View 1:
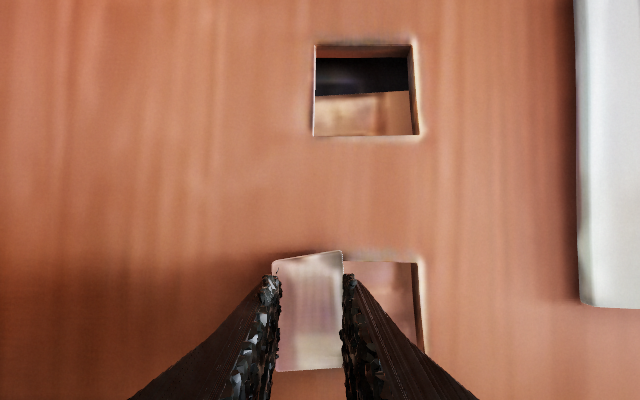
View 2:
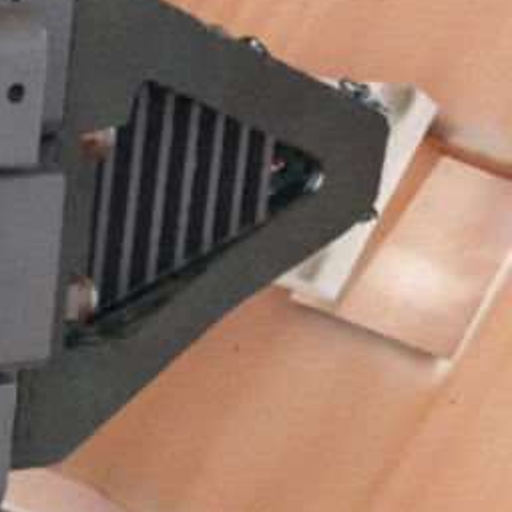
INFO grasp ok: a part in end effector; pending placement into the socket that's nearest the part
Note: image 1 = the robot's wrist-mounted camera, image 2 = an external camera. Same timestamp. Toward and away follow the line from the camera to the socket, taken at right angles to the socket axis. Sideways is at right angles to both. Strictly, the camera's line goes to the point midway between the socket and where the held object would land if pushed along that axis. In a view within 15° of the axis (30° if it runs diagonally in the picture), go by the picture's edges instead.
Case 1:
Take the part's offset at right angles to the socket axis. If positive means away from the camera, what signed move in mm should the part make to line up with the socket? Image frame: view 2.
-17.4 mm

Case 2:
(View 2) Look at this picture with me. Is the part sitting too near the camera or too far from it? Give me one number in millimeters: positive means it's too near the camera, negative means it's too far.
-17.4 mm

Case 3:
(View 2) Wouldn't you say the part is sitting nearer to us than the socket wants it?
No

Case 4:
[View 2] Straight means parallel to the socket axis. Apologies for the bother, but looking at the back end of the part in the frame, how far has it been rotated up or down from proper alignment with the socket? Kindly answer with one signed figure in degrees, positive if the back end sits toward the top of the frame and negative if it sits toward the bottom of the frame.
+2°
